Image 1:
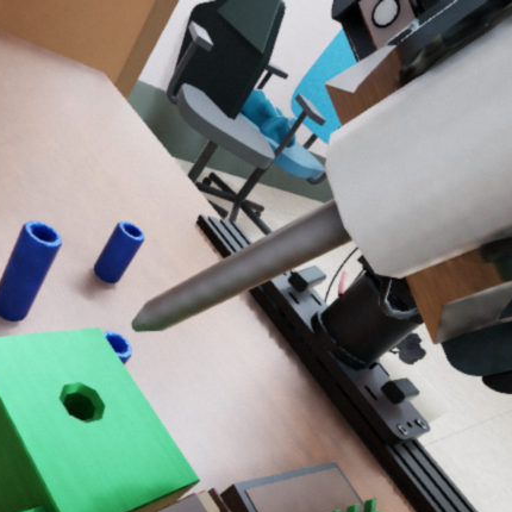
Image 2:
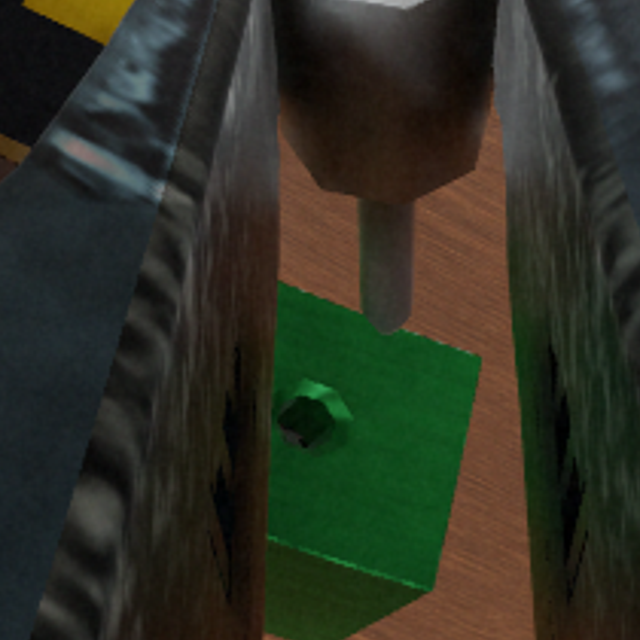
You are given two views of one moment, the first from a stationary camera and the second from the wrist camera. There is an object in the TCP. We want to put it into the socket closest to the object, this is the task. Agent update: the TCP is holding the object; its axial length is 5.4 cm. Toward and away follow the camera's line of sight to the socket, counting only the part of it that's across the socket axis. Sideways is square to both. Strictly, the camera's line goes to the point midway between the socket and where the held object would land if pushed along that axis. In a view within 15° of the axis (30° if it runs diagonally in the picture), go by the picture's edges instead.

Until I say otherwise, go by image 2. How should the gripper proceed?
Swing the object's rear end 22.9° right and 2.6° down in the image, pivoting on its leading end. Move the object 1.6 mm down in the image. Then guide it straight in.
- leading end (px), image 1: [134, 326]
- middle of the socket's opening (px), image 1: [82, 402]
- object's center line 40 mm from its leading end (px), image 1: [458, 160]
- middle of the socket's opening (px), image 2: [310, 418]
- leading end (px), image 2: [387, 327]
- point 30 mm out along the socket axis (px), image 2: [442, 294]
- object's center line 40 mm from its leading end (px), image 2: [386, 56]
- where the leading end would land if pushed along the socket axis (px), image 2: [307, 403]
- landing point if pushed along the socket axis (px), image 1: [78, 407]
